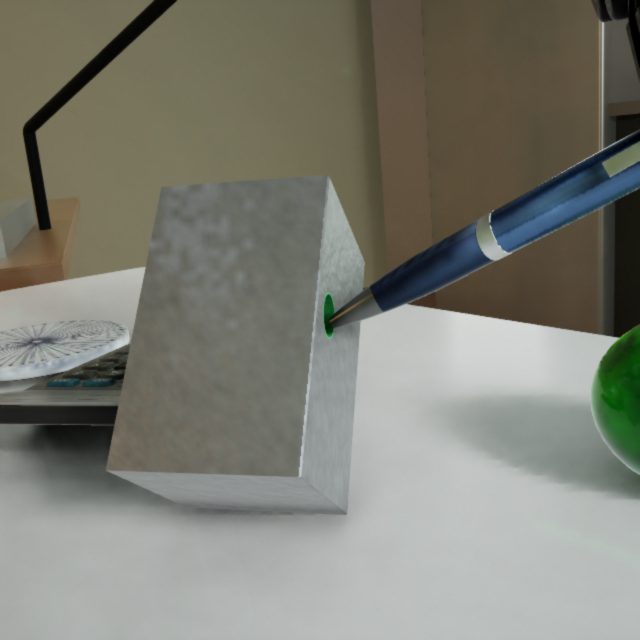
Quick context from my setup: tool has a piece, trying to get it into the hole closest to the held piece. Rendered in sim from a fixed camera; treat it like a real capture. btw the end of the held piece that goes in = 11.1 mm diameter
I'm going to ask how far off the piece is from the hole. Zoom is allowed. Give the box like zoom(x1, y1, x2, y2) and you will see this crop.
zoom(290, 250, 470, 430)
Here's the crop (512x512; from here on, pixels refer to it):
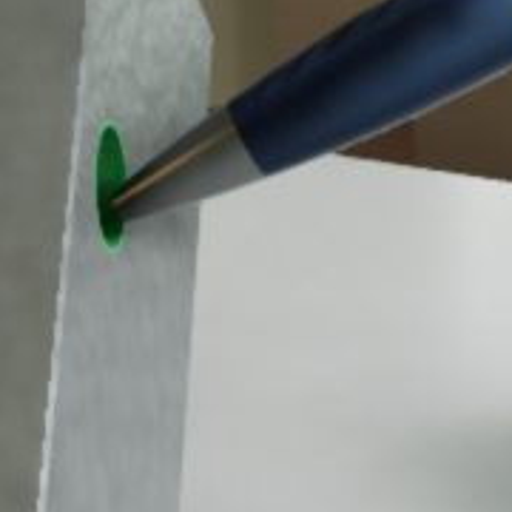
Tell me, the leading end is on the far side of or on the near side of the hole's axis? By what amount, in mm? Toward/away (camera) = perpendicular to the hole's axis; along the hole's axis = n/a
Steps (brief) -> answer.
Leading end at (118, 208), hole at (111, 186)
Gap along the axis ≈ 0.9 mm
Pushed straight in, it lands at (109, 208)
Its miss has a component of 2.4 px to the near side
Scale that way ≈ 2.53 px/mm
Offset = 2.4 / 2.53 = 0.9 mm
Final answer: 0.9 mm to the near side
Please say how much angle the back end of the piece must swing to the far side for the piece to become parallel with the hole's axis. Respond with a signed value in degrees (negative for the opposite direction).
0
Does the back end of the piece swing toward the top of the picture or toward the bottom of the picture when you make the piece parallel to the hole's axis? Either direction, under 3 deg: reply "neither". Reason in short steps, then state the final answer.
Leading end at (118, 208)
30 mm back along its center line: (392, 61)
If it were straight, that would be at (429, 202)
The difference has a component of 141.5 px toward the top of the picture
At about 10.64 px/mm, that's 141.5 / 10.64 = 13.3 mm
Its back end leans asin(13.3 / 30) = 26° that way, so its leading end points toward the bottom of the picture
Final answer: Down
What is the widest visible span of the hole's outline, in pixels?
122
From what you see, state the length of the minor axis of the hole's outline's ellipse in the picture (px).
30
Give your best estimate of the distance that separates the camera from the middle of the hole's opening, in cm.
21.1 cm
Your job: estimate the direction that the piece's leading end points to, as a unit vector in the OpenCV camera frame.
[-0.86, 0.46, 0.23]
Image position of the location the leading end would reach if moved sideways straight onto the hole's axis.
(120, 186)
